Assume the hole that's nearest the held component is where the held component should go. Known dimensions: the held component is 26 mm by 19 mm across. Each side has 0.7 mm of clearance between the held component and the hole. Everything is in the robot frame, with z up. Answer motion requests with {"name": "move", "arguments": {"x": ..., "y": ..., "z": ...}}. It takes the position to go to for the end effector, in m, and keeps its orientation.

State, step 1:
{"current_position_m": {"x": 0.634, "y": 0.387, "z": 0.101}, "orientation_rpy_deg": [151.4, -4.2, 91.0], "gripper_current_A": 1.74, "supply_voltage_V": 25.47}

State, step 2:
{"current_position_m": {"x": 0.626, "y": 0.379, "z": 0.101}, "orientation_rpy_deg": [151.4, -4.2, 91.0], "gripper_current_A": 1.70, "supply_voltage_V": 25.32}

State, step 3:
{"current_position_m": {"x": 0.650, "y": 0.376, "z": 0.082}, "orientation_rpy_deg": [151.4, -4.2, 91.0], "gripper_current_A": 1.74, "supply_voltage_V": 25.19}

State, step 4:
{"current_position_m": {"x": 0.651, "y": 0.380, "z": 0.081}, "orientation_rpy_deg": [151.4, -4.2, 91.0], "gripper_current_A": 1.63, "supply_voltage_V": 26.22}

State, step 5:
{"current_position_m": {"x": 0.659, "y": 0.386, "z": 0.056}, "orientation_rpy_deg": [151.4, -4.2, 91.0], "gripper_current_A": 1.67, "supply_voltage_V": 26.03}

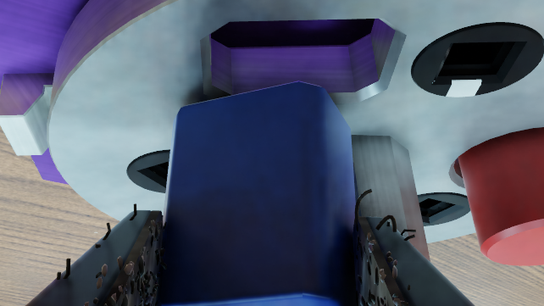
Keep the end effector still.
{"name": "move", "arguments": {"x": 0.659, "y": 0.386, "z": 0.056}}
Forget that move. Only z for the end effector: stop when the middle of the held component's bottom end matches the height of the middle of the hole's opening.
{"name": "move", "arguments": {"x": 0.659, "y": 0.386, "z": 0.053}}
